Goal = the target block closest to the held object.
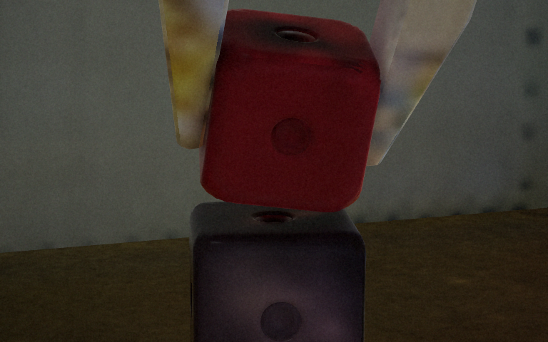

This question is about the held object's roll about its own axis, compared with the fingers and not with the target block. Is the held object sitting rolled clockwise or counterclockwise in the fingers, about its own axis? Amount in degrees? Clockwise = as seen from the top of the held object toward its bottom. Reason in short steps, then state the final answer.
Across its bottom, its midline runs from [199, 171] to [346, 186]
Square in the fingers, that would run from [199, 172] to [346, 186]
So it's rolled about 1° clockwise
Final answer: 1° clockwise
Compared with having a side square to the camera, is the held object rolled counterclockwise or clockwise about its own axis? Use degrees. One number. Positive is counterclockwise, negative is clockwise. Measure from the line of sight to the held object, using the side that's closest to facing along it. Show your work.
Across its bottom, its midline runs from [199, 171] to [346, 186]
Square to the camera, that would run from [199, 167] to [347, 191]
So it's rolled about 8° counterclockwise
Final answer: +8
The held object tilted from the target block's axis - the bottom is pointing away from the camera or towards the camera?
Away
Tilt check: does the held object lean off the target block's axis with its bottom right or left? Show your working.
Bottom at [273, 179]
30 mm back along its center line: [294, 48]
If it were straight, that would be at [272, 40]
The difference has a component of 21.8 px right
At about 4.79 px/mm, that's 21.8 / 4.79 = 4.6 mm
Its top leans asin(4.6 / 30) = 9° that way, so its bottom points left
Final answer: Left
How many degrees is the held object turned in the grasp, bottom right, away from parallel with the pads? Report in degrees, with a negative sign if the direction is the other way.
0
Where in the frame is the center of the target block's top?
[272, 215]
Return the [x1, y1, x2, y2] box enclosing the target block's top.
[191, 195, 362, 237]
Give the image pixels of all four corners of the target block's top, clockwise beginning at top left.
[191, 200], [338, 195], [362, 232], [197, 237]
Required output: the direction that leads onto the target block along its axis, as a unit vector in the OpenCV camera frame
[0.01, 0.98, 0.20]
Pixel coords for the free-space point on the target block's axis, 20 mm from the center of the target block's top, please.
[271, 123]
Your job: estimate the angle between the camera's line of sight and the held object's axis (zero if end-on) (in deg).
67
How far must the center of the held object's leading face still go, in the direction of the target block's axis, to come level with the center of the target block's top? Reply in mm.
7.5 mm
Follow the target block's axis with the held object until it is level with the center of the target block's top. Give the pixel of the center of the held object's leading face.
[273, 213]
